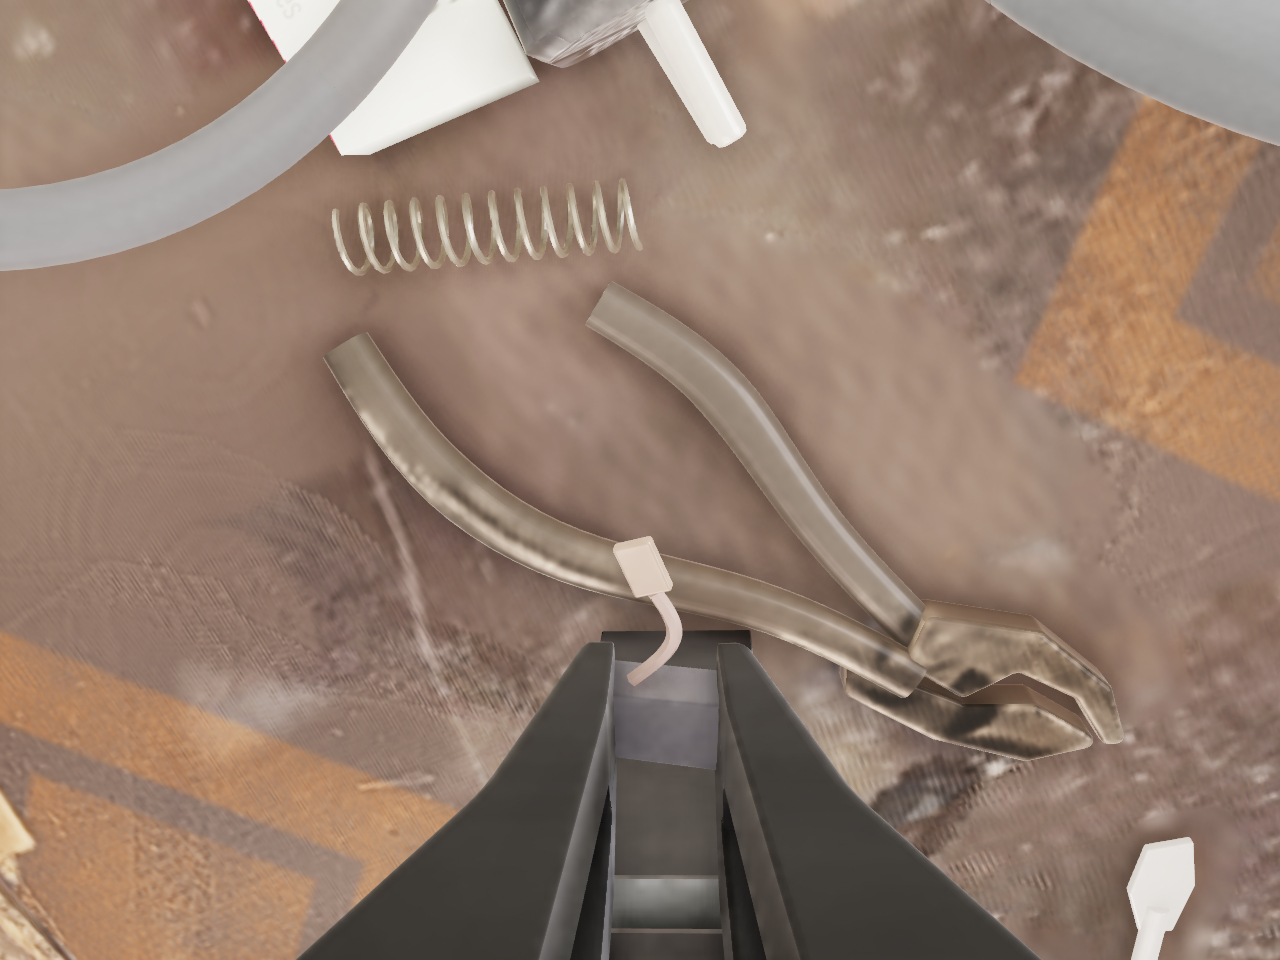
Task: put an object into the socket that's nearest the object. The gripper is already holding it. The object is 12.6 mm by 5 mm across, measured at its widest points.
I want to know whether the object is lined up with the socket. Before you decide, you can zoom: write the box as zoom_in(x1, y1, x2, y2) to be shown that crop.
zoom_in(280, 180, 1060, 960)
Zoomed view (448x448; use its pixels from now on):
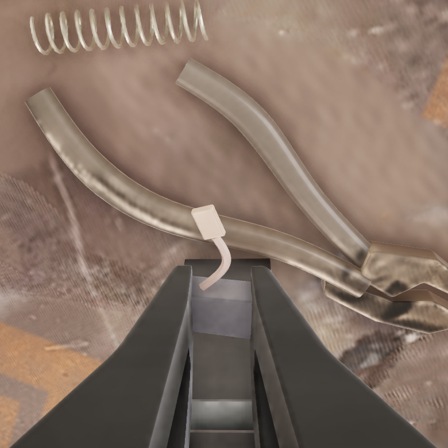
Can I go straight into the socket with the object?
Not yet. Swing the object's tail end 17 degrees further from the camera, pivoting on its leading end. Turn it 8 degrees anticlockwise, as seen from its tail end. Then slide it straight in.
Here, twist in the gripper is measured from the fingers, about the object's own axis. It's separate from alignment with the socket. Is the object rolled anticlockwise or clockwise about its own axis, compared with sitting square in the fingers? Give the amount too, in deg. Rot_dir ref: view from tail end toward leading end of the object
clockwise, 9 degrees
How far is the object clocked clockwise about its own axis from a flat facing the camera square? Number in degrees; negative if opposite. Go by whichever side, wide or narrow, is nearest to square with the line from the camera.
11
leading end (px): (222, 325)
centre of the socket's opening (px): (226, 415)
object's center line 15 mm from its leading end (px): (219, 268)
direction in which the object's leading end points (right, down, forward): [0.04, 0.81, 0.58]
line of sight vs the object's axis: 41 degrees
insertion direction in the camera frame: [0.03, 0.95, 0.32]
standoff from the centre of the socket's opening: 21.0 mm
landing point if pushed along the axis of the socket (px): (224, 416)
